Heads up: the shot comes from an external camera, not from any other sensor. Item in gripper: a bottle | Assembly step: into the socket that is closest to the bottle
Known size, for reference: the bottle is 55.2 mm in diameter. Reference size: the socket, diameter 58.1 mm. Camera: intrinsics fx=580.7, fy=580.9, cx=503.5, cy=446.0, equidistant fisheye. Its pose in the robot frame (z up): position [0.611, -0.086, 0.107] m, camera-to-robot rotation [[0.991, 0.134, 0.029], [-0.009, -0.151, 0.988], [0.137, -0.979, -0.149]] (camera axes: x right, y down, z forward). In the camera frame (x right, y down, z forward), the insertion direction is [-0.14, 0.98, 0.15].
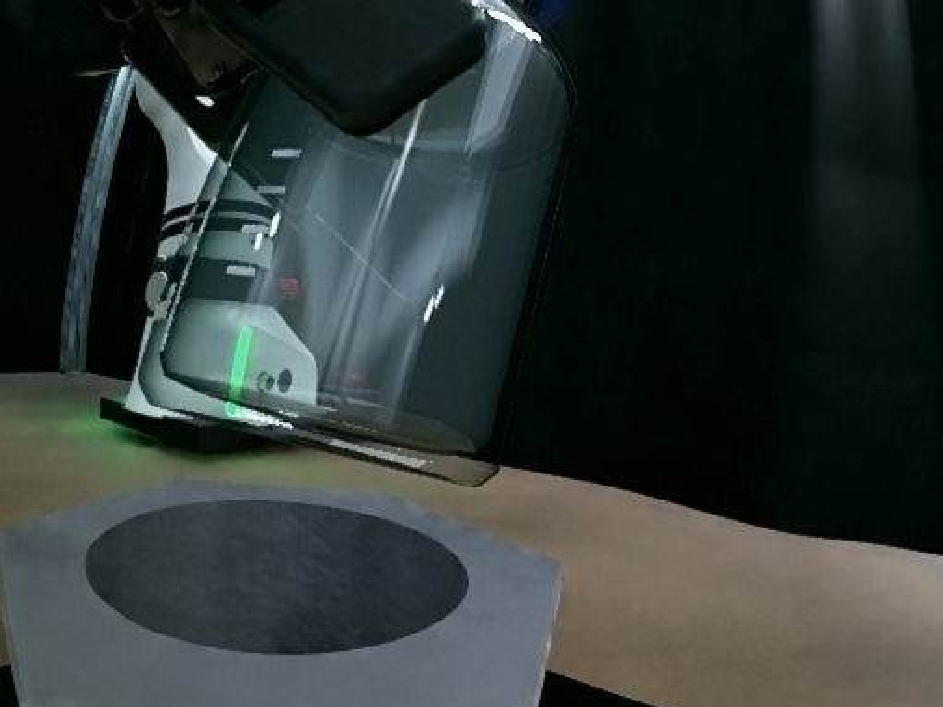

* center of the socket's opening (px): [276, 555]
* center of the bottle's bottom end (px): [312, 447]
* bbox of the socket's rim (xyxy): [85, 500, 468, 654]
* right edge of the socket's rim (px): [461, 562]
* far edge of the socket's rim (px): [282, 501]
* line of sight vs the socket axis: 69°
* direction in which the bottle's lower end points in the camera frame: [-0.23, 0.97, -0.08]
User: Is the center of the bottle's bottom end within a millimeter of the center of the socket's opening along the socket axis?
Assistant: no
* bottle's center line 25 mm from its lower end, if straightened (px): [331, 276]
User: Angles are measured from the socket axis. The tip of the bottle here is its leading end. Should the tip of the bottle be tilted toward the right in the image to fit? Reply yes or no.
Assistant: yes
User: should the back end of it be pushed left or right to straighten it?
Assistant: left
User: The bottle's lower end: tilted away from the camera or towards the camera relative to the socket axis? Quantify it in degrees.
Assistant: 10° towards
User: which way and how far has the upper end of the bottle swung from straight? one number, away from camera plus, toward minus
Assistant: +10°
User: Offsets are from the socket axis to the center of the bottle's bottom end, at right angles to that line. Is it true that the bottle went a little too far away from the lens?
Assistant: Yes
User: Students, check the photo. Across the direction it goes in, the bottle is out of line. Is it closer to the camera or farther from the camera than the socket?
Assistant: Farther
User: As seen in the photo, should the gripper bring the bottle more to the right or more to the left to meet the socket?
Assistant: It should bring it more to the left.
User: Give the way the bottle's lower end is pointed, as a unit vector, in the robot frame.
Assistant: [-0.10, -0.22, -0.97]
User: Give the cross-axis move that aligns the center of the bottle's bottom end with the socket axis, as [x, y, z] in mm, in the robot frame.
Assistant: [-3.6, -3.3, 0.0]
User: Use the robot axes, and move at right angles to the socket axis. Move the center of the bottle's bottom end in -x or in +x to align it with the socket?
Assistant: -x
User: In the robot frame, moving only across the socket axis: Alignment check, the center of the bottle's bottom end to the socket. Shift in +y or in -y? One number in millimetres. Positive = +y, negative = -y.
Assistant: -3
